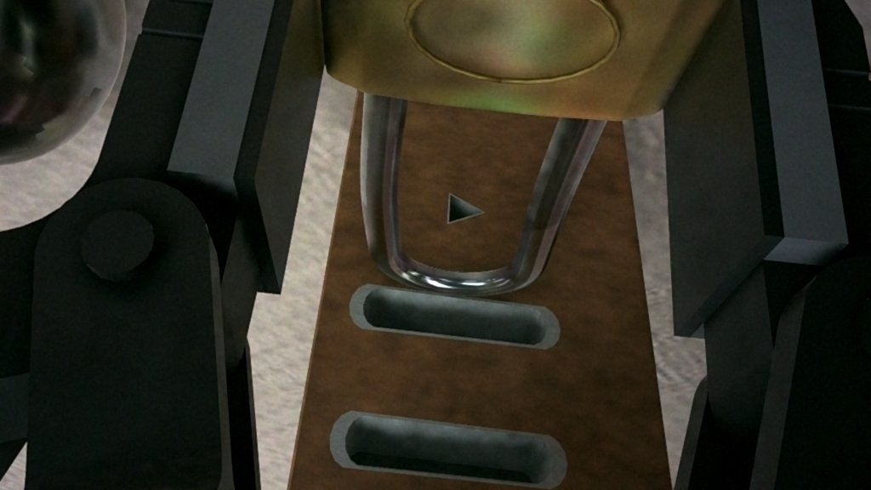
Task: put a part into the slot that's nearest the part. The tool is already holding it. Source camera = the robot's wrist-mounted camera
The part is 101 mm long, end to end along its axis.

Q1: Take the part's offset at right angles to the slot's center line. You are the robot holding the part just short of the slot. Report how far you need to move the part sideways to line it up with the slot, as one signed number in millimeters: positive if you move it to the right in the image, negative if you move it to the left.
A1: +1.8 mm

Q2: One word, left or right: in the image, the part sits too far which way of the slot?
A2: left

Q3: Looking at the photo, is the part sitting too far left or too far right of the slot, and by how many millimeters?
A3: Too far left, 1.8 mm

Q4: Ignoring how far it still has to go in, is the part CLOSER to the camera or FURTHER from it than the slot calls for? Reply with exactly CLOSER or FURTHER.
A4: FURTHER

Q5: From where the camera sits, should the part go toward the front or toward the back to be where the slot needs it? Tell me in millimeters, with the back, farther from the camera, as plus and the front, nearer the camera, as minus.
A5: -1.6 mm

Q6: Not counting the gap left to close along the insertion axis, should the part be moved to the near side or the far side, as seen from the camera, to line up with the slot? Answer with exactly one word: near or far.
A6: near

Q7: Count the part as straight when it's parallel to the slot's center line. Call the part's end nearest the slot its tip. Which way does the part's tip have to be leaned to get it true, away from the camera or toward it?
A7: Toward

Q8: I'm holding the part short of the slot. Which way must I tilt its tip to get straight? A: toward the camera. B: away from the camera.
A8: A
